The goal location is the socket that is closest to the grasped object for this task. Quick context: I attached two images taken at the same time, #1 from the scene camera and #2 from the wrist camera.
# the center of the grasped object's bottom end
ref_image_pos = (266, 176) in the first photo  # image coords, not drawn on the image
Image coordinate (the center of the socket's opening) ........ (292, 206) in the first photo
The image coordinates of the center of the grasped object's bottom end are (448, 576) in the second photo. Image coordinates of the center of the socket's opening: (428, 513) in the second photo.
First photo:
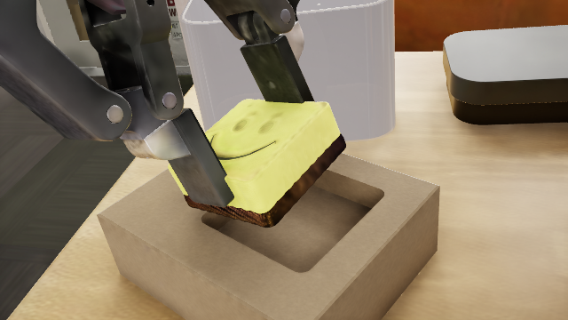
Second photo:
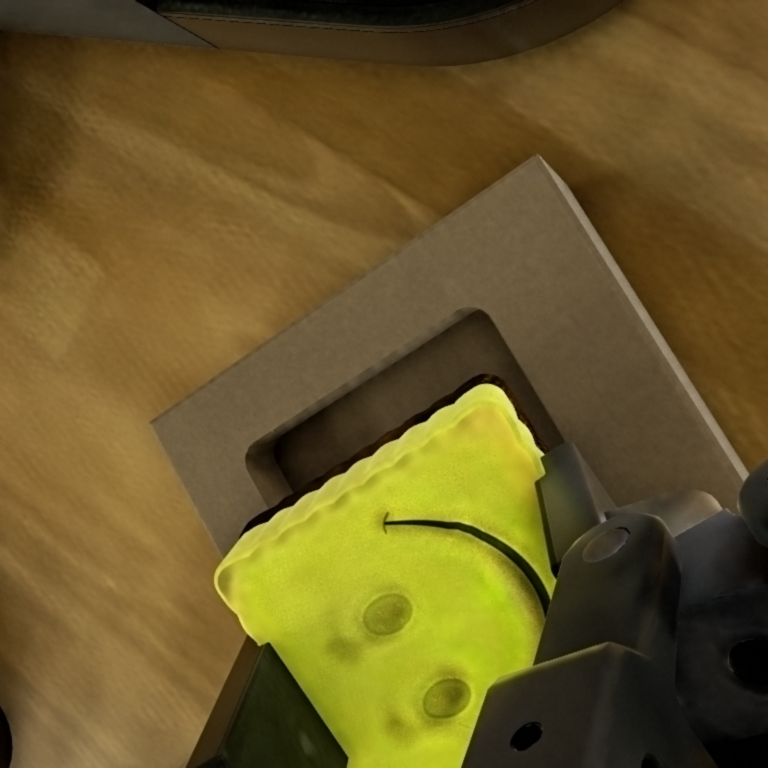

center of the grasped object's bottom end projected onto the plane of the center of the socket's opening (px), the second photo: (467, 557)
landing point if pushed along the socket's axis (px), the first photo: (270, 200)

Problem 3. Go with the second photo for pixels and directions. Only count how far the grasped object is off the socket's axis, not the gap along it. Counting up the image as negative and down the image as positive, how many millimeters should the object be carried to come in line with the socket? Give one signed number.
-8 mm
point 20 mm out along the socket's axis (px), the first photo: (286, 166)
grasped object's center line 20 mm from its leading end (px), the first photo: (246, 136)
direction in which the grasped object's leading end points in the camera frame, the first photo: [0.37, 0.79, 0.49]
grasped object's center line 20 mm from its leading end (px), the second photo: (443, 629)

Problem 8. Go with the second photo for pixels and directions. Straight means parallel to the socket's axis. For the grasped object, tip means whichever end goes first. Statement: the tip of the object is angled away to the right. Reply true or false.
false

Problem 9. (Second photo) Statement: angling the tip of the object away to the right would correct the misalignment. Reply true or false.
true

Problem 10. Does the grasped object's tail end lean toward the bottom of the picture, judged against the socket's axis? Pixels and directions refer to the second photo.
yes

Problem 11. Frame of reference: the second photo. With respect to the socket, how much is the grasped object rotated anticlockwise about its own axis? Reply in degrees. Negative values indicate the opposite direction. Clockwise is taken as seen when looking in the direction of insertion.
+1

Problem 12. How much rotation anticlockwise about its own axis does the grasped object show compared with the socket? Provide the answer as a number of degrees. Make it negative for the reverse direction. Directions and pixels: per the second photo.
+1
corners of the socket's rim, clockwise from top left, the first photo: (196, 220), (283, 153), (388, 192), (303, 276)

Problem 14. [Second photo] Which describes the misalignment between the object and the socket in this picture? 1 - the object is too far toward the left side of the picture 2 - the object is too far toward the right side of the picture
2

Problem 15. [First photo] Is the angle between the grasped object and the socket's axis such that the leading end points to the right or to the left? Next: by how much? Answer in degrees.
right, 14 degrees

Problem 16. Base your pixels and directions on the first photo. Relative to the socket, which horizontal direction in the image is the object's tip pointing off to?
Right

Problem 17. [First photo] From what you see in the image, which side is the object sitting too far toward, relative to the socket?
The left
